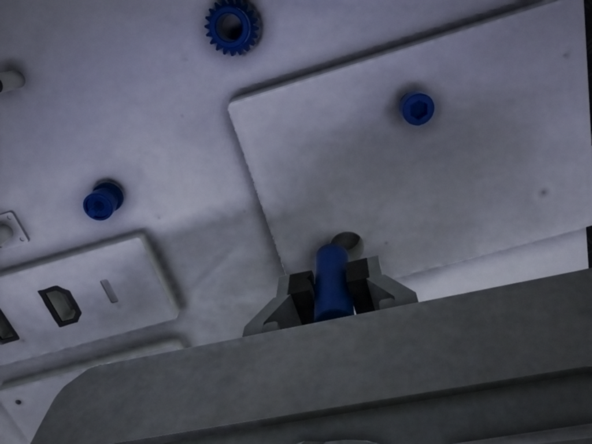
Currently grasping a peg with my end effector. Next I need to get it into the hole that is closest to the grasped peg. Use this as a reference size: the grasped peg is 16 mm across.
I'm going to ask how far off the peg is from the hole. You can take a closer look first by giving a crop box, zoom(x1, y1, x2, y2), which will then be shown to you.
zoom(270, 210, 400, 340)
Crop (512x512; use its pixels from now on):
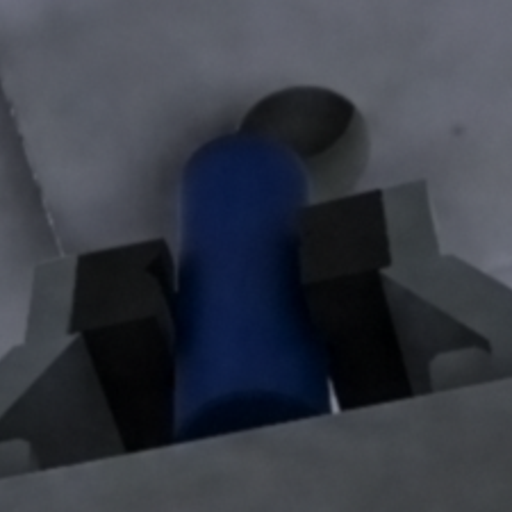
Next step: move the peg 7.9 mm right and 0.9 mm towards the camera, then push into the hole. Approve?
No. Tilt the peg's tail end 5 degrees right and 5 degrees towards the camera, pivoting on its leading end. Then make that move, and push it straight in.
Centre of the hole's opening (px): (302,149)
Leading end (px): (244,186)
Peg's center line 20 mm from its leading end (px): (248,283)
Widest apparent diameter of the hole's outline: 137 px
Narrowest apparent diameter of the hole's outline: 121 px
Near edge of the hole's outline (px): (289,88)
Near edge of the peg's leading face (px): (231,131)
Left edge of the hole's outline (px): (235,163)
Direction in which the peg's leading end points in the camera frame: [0.05, -0.48, 0.87]
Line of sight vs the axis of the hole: 27 degrees
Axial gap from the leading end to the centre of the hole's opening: 4.8 mm
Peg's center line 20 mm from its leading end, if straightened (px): (259,269)
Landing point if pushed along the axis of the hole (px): (241,168)
